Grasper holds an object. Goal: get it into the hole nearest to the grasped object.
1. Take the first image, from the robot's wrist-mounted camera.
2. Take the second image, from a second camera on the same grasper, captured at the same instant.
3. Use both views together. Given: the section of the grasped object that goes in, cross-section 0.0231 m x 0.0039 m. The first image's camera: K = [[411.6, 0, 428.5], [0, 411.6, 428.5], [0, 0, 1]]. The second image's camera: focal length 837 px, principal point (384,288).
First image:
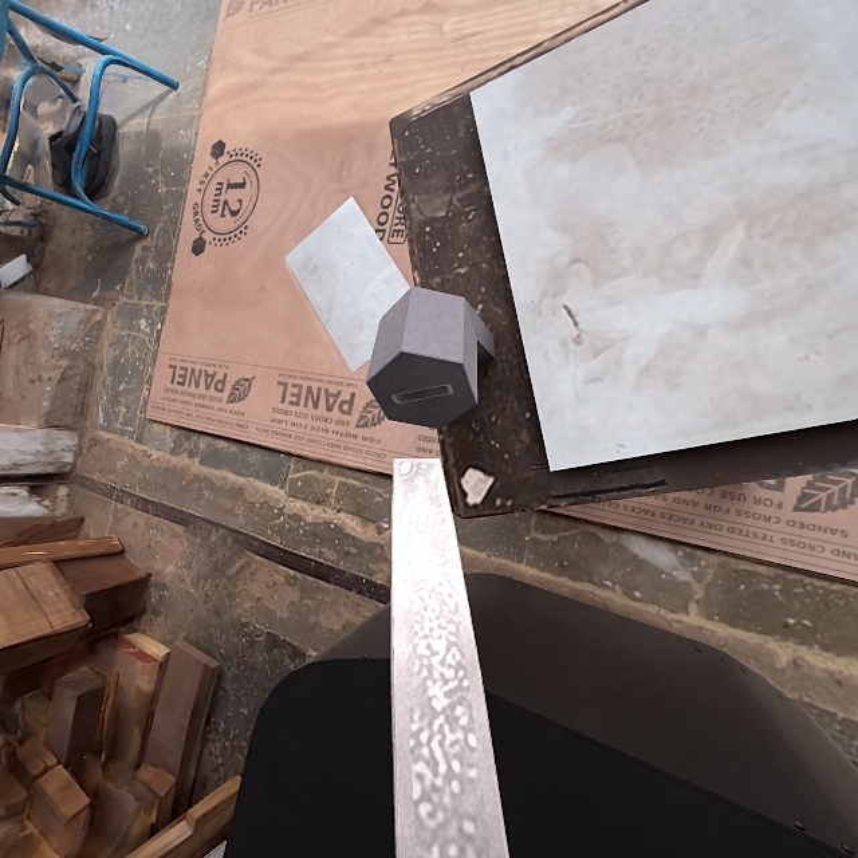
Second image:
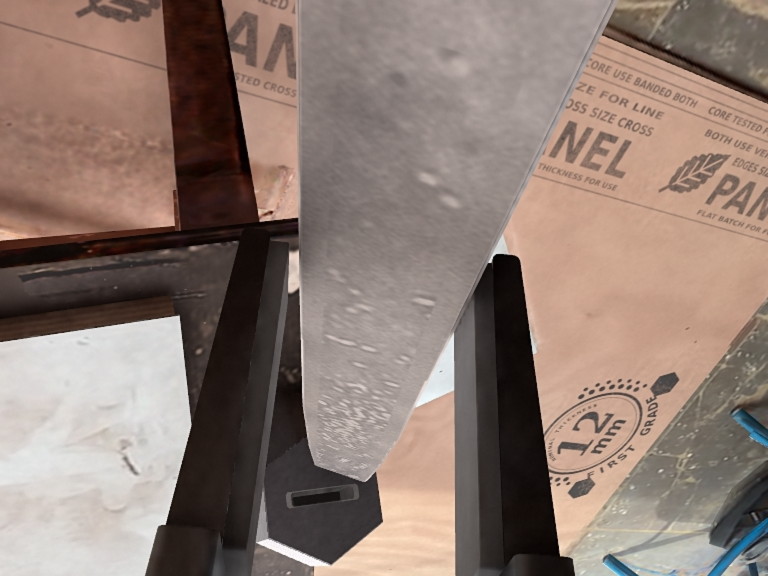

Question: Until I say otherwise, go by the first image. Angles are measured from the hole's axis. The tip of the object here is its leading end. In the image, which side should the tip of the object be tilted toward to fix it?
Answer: Right
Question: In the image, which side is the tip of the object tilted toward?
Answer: Left
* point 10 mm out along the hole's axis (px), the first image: (420,410)
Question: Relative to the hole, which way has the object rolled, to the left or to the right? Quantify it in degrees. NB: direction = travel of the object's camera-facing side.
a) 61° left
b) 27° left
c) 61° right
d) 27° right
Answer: d
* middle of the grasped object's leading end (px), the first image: (416,460)
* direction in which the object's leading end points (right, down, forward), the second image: [-0.08, 0.38, 0.92]
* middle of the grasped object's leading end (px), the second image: (341,469)
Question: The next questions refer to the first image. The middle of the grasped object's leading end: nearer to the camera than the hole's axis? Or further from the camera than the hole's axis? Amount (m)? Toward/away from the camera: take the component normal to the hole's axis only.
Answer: 0.006 m further
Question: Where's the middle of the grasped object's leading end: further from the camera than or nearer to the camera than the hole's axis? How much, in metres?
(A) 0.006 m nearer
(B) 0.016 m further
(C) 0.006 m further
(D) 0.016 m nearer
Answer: C
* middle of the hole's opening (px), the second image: (322,495)
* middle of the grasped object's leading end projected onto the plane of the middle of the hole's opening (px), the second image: (325,478)
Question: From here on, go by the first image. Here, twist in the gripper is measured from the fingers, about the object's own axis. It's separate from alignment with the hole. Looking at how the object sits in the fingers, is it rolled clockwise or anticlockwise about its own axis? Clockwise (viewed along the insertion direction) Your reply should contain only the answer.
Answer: clockwise
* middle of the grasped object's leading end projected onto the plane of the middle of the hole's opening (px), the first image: (422,404)
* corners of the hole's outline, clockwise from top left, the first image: (394,395), (446,385), (449,393), (399,402)
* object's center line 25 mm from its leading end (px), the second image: (343,455)
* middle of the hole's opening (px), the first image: (422,394)
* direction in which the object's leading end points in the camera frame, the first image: [-0.10, -0.79, 0.61]
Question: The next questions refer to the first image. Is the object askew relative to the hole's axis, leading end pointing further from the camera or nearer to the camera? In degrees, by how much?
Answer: 1° nearer
